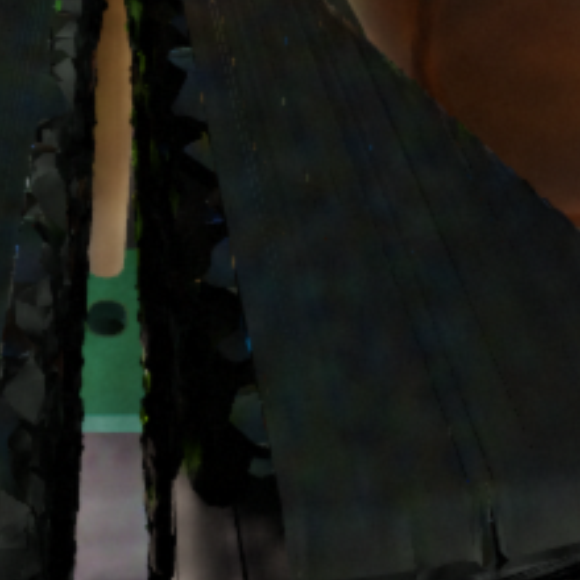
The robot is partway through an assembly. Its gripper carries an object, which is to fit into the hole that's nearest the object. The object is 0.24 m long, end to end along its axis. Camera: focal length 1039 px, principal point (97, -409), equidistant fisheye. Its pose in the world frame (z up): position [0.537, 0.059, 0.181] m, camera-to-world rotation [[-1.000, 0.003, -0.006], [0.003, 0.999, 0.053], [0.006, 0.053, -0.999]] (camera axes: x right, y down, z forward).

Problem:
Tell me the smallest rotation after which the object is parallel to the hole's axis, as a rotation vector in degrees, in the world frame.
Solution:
[0, 0, 0]
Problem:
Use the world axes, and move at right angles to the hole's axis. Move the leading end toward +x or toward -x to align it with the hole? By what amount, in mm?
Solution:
0 mm
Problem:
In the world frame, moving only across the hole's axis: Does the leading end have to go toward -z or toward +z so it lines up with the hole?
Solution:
+z
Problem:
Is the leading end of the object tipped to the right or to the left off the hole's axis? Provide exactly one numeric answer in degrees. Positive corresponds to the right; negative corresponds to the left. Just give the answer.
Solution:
0
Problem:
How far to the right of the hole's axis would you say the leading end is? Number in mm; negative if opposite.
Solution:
0
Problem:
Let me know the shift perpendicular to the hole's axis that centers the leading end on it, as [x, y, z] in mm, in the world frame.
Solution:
[-0.3, 1.8, 3.4]
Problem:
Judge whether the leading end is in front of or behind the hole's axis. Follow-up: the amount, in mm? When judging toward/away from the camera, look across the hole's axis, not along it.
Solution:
4 mm behind
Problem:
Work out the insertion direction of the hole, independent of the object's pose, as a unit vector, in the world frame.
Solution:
[0.00, 0.88, -0.47]
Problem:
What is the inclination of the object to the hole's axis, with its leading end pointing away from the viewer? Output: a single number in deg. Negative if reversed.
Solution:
0
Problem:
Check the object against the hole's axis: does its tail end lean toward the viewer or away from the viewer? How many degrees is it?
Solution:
0°
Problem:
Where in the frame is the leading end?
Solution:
(105, 261)
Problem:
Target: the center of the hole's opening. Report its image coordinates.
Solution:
(106, 318)
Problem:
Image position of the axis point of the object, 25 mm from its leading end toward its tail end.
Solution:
(107, 204)
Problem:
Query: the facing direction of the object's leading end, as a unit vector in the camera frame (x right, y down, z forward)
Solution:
[0.00, 0.86, 0.52]
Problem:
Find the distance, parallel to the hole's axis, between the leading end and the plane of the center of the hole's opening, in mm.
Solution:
21 mm
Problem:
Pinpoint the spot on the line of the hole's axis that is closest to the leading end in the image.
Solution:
(107, 280)
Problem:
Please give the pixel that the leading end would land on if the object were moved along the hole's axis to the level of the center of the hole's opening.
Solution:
(104, 300)
